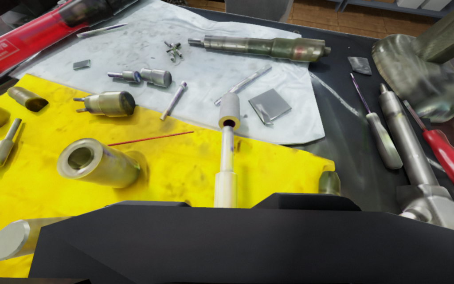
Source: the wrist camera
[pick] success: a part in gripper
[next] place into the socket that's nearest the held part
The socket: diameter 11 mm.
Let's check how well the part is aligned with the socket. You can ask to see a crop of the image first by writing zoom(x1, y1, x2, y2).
zoom(190, 70, 290, 170)
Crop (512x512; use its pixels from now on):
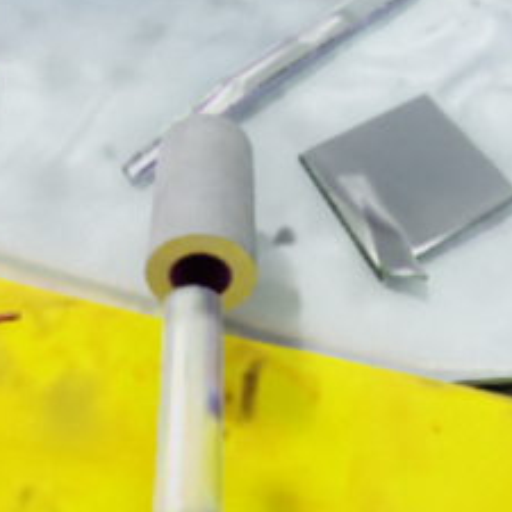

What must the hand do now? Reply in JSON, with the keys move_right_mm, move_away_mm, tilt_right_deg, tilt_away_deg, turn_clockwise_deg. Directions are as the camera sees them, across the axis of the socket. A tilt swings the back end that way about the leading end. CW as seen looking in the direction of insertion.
{"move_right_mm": 1.1, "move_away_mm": 5.0, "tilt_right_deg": -1, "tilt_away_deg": -17, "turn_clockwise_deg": 0}

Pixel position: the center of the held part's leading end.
[193, 298]

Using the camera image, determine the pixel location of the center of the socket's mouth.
[200, 276]

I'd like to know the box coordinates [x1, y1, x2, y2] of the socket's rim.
[171, 254, 229, 297]

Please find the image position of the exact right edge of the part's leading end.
[222, 299]

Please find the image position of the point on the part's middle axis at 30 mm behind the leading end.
[188, 467]

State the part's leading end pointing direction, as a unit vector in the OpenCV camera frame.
[0.03, -0.92, 0.39]

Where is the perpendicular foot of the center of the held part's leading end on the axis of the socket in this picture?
[198, 318]

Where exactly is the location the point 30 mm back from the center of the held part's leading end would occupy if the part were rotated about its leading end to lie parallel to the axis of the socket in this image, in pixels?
[186, 442]

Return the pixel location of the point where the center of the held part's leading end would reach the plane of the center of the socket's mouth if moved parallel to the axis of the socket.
[195, 256]
